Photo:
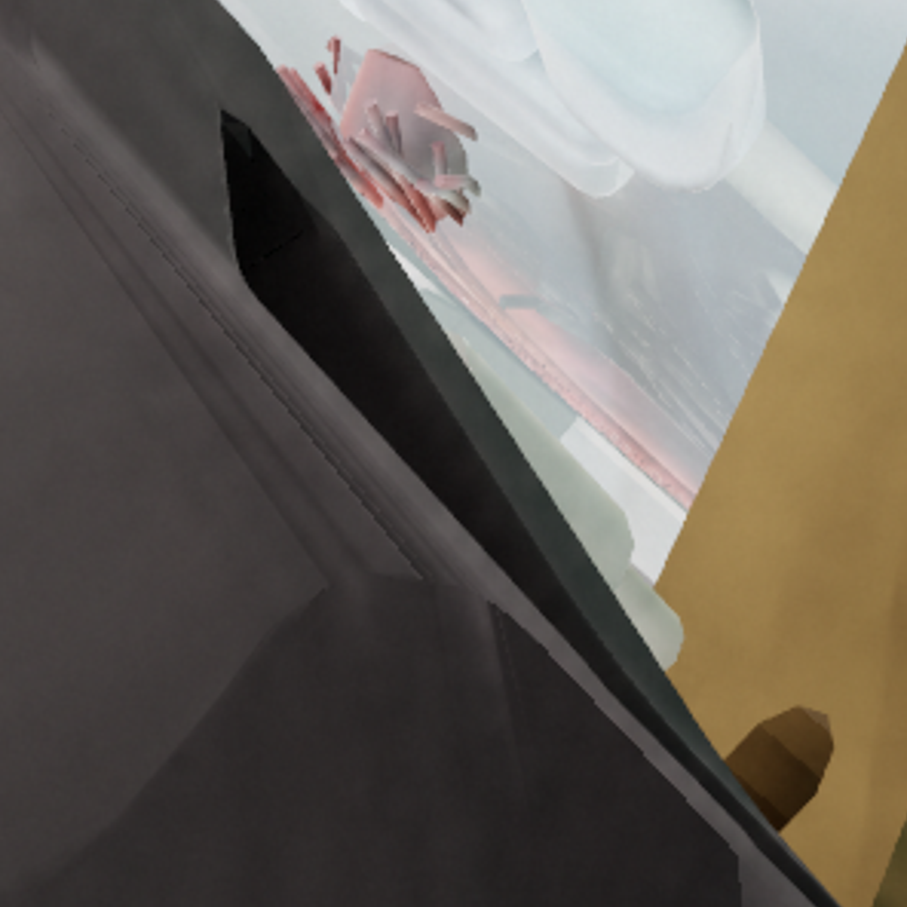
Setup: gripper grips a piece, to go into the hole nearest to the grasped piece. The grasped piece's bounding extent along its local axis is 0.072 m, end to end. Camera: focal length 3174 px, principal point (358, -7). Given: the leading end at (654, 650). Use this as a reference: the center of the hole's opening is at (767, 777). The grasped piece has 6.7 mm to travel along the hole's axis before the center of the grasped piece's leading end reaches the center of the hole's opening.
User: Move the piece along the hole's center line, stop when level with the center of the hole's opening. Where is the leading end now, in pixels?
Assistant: (764, 748)
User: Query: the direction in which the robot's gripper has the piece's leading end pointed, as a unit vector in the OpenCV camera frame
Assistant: [0.54, 0.63, 0.56]
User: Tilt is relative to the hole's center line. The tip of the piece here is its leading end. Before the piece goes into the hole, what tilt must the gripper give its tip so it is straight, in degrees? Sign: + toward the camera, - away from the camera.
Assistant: +17°
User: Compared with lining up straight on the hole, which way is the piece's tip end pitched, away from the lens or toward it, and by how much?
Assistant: Away from the lens, 17°
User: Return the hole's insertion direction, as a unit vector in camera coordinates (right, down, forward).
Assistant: [0.70, 0.65, 0.30]
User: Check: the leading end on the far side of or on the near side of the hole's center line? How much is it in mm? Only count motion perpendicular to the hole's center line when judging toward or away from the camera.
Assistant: far side, 1.6 mm
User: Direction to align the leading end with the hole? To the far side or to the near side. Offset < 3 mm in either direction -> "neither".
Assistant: neither
